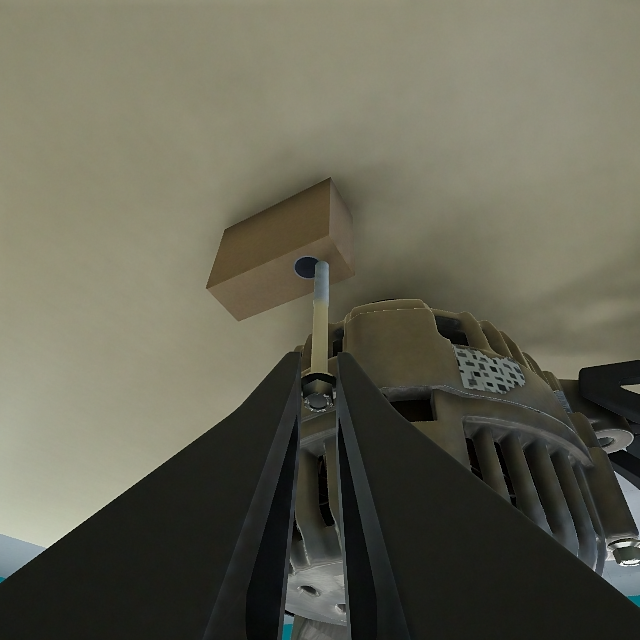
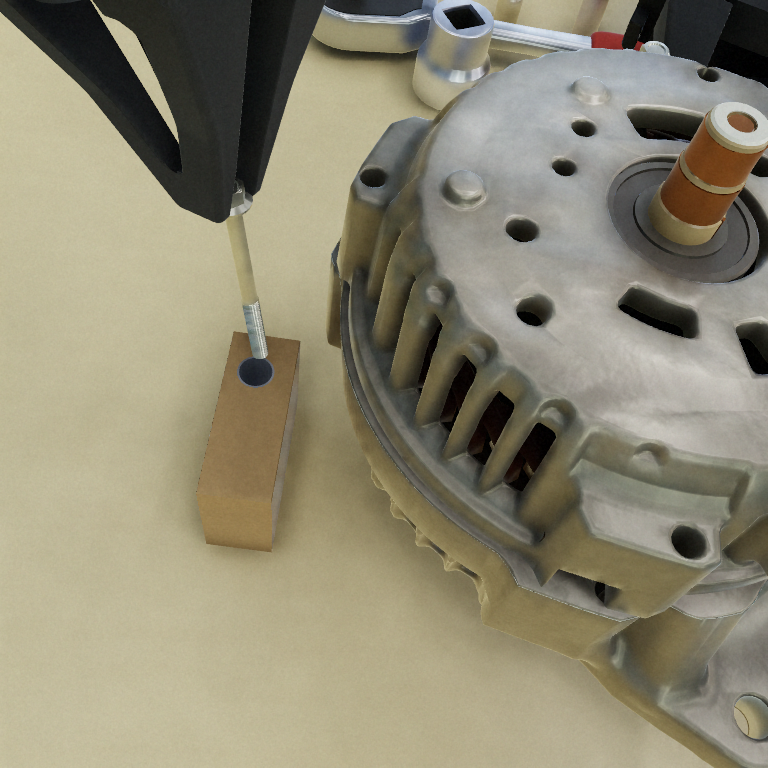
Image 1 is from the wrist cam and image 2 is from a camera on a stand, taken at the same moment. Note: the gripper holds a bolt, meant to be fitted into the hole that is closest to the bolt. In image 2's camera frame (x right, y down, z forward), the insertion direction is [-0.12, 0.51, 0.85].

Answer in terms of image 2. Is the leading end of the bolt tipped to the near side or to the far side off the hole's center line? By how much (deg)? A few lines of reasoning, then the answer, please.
Leading end at (260, 354)
50 mm back along its center line: (236, 229)
If it were straight, that would be at (257, 243)
The difference has a component of 15.7 px to the far side
At about 3.13 px/mm, that's 15.7 / 3.13 = 5.0 mm
Its rear end leans asin(5.0 / 50) = 6° that way, so its leading end points to the near side
Final answer: Near side, 6°
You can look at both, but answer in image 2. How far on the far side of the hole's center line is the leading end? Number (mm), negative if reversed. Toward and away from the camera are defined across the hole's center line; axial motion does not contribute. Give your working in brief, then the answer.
Image 2: leading end at (260, 354), hole at (255, 371)
Image 1: leading end at (322, 265), hole at (308, 267)
Let g be the gap along the axis, d the offset away from image 2's camera, and s the offset to the right in image 2
s ≈ 1.6 mm
In image 2 it looks 5.2 mm out along the axis: 0.52 g + 0.85 d - 0.01 s = 5.2
In image 1 it looks -1.1 mm out along the axis: 0.63 g - 0.55 d + 0.55 s = -1.1
Solving: g = 1.4 mm, d = 5.3 mm
Final answer: 5.3
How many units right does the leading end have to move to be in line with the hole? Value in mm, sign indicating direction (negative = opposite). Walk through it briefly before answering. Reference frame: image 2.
Leading end at (260, 354), hole at (255, 371)
Gap along the axis ≈ 1.4 mm
Pushed straight in, it lands at (260, 356)
Its miss has a component of 5.4 px right
Scale that way ≈ 3.41 px/mm
Offset = 5.4 / 3.41 = 1.6 mm
Final answer: -1.6
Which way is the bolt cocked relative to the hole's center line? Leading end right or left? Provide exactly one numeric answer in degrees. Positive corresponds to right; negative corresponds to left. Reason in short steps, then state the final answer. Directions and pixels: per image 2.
Leading end at (260, 354)
50 mm back along its center line: (236, 229)
If it were straight, that would be at (257, 243)
The difference has a component of 21.2 px left
At about 4.12 px/mm, that's 21.2 / 4.12 = 5.1 mm
Its rear end leans asin(5.1 / 50) = 6° that way, so its leading end points right
Final answer: 6
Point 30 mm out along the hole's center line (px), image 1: (303, 328)
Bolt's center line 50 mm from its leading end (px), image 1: (319, 362)
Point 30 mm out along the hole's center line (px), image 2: (253, 312)
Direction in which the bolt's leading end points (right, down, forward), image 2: [0.00, 0.59, 0.81]
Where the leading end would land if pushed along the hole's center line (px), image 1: (322, 263)
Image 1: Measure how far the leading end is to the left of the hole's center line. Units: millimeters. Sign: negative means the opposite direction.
-4.9
